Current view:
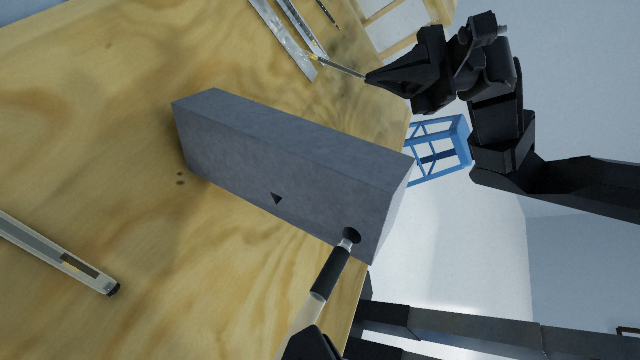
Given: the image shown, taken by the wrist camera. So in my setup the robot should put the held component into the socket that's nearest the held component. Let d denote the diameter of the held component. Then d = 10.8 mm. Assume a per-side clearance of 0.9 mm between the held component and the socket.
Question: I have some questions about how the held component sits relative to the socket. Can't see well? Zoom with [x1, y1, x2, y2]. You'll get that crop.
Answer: [290, 230, 390, 330]
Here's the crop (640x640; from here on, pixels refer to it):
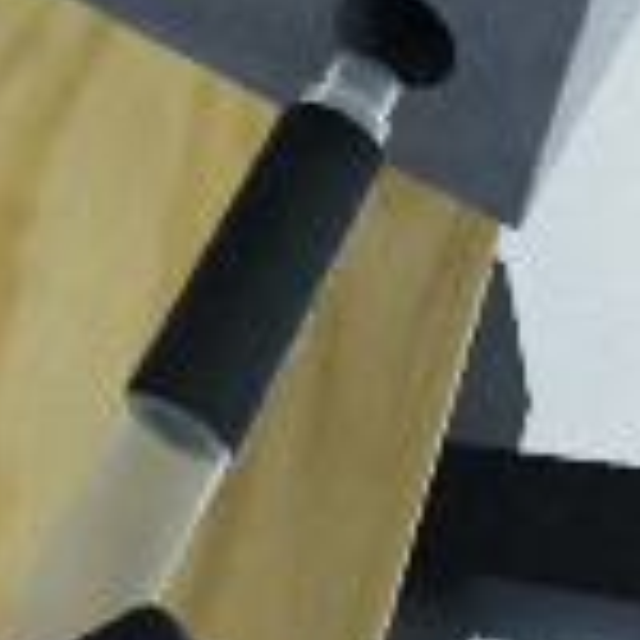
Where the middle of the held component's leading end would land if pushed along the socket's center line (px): [373, 67]
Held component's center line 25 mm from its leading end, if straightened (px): [233, 268]
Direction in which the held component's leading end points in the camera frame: [0.48, -0.66, 0.59]
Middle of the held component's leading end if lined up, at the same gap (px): [387, 43]
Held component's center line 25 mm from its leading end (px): [244, 304]
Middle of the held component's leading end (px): [366, 76]
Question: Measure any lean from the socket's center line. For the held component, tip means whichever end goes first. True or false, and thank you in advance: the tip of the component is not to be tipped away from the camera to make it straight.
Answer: False
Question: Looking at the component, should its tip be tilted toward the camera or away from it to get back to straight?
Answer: away
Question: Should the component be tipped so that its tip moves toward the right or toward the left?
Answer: Its tip should move toward the right.
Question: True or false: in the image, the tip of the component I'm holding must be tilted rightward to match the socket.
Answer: True
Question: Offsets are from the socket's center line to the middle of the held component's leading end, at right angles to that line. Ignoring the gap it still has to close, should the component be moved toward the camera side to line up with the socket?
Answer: Yes
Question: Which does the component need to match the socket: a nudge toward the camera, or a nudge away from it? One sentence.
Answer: It needs a nudge toward the camera.
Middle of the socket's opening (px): [393, 34]
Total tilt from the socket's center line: 11°
